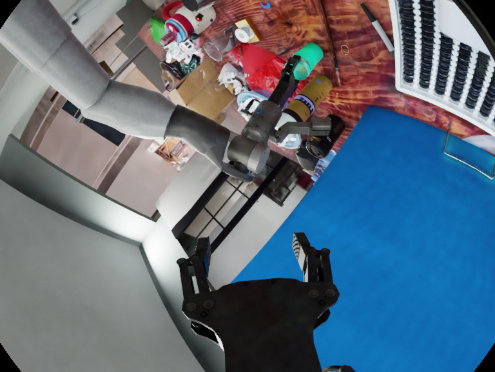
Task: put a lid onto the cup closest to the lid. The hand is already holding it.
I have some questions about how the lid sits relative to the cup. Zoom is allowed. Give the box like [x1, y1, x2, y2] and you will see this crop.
[260, 20, 360, 120]
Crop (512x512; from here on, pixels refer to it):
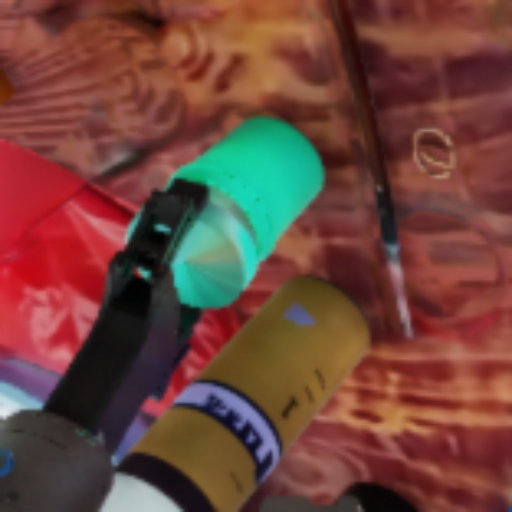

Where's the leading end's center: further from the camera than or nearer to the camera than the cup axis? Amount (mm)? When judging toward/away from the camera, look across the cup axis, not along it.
Can't tell exactly from this view: somewhere between 6.0 mm nearer and 6.0 mm further. I'd look again from closer, or from another side.

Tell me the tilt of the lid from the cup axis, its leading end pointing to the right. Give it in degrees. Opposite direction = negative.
-8

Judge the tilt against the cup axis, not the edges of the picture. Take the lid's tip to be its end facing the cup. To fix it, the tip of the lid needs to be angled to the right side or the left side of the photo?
It needs to be angled to the right side.
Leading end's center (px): (196, 243)
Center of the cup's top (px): (210, 224)
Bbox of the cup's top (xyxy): [162, 176, 261, 271]
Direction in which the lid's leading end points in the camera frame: [0.51, -0.85, 0.11]
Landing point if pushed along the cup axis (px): (211, 228)
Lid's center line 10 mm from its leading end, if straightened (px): (185, 253)
